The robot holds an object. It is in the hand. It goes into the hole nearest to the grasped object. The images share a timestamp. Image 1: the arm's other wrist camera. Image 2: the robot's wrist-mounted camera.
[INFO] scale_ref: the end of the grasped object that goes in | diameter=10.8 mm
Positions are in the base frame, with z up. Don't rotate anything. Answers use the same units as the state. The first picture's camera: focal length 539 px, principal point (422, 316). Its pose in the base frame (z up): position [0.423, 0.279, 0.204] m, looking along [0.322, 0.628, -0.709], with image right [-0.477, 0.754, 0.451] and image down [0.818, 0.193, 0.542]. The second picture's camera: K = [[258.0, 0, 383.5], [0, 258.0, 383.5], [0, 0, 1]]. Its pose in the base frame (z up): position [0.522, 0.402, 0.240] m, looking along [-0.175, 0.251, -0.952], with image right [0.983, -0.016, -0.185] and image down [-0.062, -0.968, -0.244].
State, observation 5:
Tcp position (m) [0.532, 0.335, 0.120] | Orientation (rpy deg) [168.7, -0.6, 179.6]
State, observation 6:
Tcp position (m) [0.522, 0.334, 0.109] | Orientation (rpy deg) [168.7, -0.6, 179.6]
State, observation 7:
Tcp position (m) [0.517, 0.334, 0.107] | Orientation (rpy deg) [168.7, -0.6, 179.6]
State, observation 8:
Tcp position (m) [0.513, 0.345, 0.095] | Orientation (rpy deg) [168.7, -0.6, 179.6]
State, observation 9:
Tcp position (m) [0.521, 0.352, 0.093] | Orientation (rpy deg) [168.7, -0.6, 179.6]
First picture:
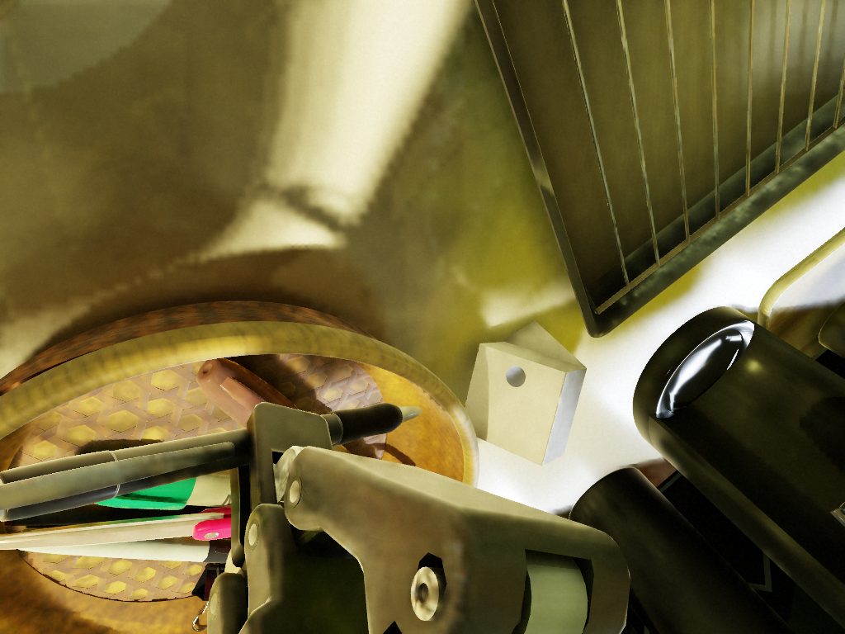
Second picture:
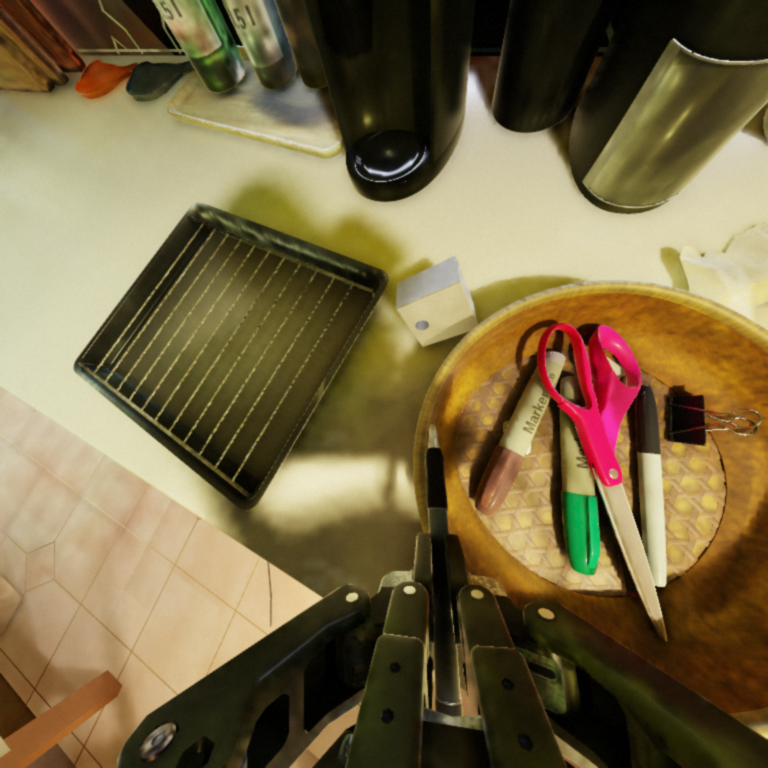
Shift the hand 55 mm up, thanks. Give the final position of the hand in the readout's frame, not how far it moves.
[0.521, 0.352, 0.148]
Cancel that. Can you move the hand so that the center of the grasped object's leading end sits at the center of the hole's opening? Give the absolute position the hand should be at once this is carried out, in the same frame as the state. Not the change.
[0.518, 0.438, 0.058]
